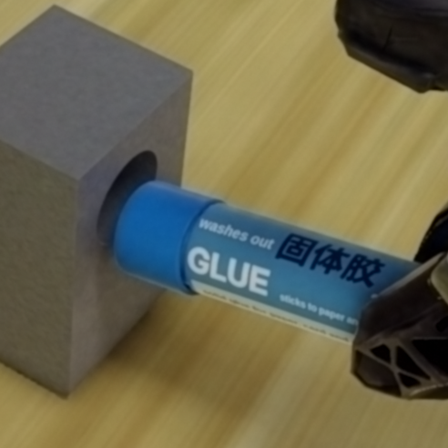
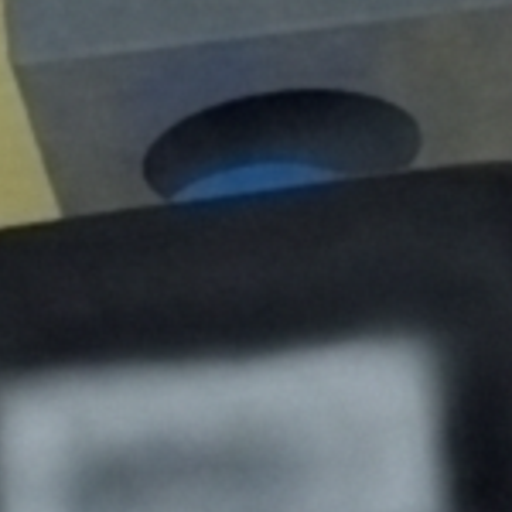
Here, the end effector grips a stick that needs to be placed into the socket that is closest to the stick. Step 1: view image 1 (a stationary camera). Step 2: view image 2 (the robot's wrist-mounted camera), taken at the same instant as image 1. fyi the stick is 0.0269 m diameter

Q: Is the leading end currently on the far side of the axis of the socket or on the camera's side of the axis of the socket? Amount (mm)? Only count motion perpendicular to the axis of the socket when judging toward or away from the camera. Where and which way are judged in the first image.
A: Far side, 2.4 mm

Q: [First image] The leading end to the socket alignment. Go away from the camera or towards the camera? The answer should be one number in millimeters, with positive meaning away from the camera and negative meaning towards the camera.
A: -2.4

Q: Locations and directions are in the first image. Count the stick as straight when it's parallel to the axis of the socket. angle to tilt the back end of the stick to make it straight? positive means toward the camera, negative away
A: -11.8°

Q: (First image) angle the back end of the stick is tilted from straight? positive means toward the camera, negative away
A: +11.8°

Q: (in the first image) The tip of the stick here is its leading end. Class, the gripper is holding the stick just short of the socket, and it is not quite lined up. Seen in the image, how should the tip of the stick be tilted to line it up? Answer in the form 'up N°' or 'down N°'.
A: up 8.1°

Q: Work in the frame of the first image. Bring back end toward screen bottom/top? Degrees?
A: Toward screen bottom, 8.1°
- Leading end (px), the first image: [143, 227]
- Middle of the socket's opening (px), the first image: [127, 197]
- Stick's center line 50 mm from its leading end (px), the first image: [302, 278]
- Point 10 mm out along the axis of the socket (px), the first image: [158, 213]
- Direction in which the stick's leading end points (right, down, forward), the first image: [-0.85, -0.24, 0.46]
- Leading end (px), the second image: [268, 245]
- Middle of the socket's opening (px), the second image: [282, 157]
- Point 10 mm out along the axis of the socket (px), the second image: [291, 249]
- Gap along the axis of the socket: 7.1 mm
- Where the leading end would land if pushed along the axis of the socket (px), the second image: [261, 182]
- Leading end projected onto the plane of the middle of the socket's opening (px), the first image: [121, 216]

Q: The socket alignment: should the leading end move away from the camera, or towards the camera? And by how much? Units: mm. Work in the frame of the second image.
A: Towards, 5.1 mm

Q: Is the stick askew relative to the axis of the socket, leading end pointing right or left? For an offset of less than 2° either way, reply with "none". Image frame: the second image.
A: none
